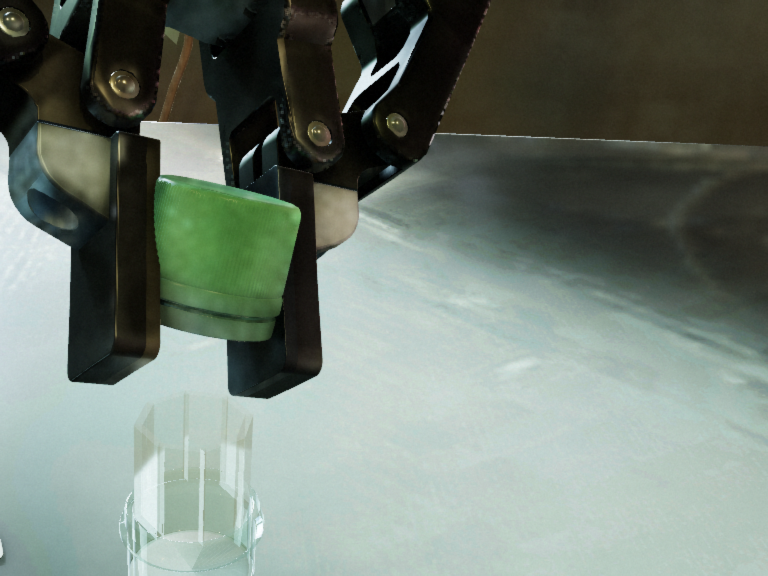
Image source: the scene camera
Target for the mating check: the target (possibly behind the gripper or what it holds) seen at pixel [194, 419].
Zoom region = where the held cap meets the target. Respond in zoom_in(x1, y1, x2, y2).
zoom_in(20, 80, 450, 510)
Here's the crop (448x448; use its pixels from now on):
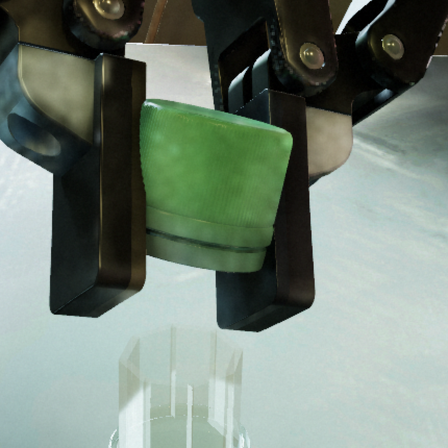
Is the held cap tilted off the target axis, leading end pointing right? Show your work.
Leading end at [187, 251]
20 mm back along its center line: [214, 132]
If it were straight, that would be at [189, 136]
The difference has a component of 26.2 px right
At about 6.39 px/mm, that's 26.2 / 6.39 = 4.1 mm
Its top leans asin(4.1 / 20) = 12° that way, so its leading end points left
So: no
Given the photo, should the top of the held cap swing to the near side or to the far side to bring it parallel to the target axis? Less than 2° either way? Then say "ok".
near side
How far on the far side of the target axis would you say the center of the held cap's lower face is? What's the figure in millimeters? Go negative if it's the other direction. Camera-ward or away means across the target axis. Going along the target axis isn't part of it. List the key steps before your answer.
Leading end at [187, 251], target at [182, 353]
Gap along the axis ≈ 17.6 mm
Pushed straight on, it lands at [185, 343]
Its miss has a component of 9.6 px to the far side
Scale that way ≈ 3.14 px/mm
Offset = 9.6 / 3.14 = 3.1 mm
So: 3.1
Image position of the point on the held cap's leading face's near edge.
[191, 267]
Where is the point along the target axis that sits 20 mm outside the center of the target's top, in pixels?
[183, 246]
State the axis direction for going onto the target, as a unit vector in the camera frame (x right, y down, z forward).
[-0.09, 0.91, 0.42]
